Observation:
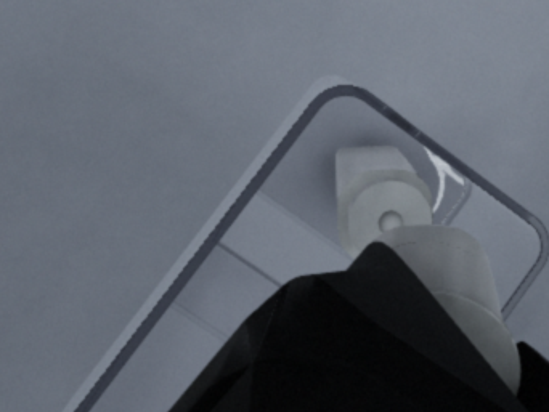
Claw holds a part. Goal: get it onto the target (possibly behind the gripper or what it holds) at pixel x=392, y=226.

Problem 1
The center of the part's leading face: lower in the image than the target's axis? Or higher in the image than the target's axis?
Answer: lower
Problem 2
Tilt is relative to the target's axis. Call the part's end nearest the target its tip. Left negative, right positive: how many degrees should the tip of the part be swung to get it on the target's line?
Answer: -7°
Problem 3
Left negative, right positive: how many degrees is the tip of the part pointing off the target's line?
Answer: 7°
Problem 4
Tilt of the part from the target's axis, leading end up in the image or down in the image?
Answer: up
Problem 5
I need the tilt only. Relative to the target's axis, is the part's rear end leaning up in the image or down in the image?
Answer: down
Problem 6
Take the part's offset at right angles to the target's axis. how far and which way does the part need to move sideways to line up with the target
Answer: 1.6 mm left
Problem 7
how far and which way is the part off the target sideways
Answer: 1.6 mm right
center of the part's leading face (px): (424, 284)
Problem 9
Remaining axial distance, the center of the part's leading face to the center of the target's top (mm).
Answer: Hard to tell from nearly end-on: probably 27 to 46 mm. A look from the side would help.
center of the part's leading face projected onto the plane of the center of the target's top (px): (399, 233)
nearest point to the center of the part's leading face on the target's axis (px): (415, 276)
